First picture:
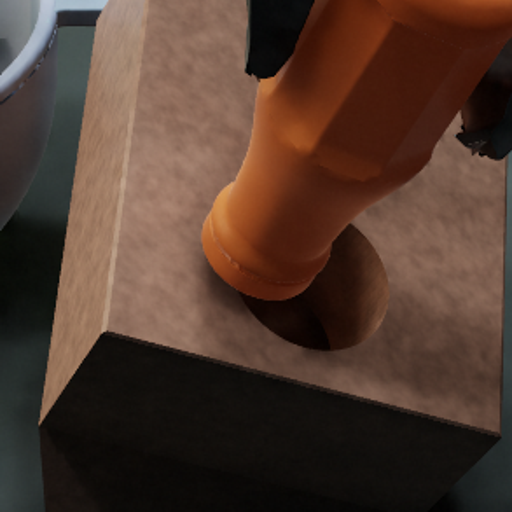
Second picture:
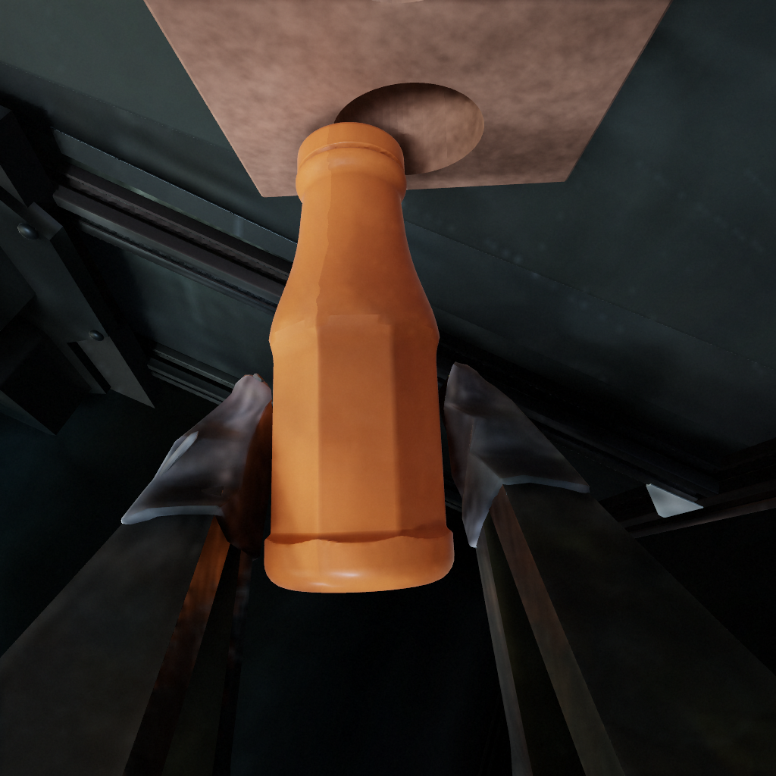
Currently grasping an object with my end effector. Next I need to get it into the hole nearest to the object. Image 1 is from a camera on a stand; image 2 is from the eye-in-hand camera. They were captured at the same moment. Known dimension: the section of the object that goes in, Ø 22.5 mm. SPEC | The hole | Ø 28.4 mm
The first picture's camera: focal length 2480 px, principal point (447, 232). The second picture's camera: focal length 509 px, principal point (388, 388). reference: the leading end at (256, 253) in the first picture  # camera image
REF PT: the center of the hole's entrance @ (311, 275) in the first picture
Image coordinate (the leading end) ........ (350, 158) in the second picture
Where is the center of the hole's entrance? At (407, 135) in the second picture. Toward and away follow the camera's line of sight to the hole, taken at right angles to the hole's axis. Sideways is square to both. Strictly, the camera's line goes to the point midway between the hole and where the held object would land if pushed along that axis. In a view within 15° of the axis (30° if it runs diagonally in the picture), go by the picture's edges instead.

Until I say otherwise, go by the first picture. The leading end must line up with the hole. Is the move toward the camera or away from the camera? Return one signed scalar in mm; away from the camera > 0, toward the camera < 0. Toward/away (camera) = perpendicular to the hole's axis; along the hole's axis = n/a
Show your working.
The first picture: leading end at (256, 253), hole at (311, 275)
The second picture: leading end at (350, 158), hole at (407, 135)
Let g be the gap along the axis, d the offset away from the first picture's camera, and s the offset to the right in the first picture
s ≈ -9.3 mm
In the first picture it looks -2.6 mm out along the axis: 0.62 g + 0.79 d + 0.01 s = -2.6
In the second picture it looks 3.2 mm out along the axis: 0.84 g - 0.48 d + 0.25 s = 3.2
Solving: g = 3.3 mm, d = -5.8 mm
Answer: +5.8

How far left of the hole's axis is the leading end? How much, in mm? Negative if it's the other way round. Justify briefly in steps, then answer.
Leading end at (256, 253), hole at (311, 275)
Gap along the axis ≈ 3.4 mm
Pushed straight in, it lands at (249, 263)
Its miss has a component of 56.5 px left
Scale that way ≈ 6.04 px/mm
Offset = 56.5 / 6.04 = 9.4 mm
Answer: +9.4

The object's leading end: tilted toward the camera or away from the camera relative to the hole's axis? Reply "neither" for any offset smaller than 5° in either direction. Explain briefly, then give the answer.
If it were straight, the object would be seen about 38° from end-on
It's seen about 45° from end-on
Its tail end leans 45 - 38 = 7° away from the camera, so its leading end points toward the camera
Answer: toward

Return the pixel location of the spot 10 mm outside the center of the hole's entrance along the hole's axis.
(334, 245)

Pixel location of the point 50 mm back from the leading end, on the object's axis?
(384, 56)

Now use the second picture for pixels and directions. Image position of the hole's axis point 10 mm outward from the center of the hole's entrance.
(409, 186)

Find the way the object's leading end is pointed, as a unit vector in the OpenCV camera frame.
[-0.04, -0.97, 0.24]

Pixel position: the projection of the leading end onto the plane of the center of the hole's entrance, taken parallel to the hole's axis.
(350, 141)

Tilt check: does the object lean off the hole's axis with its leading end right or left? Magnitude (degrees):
0°
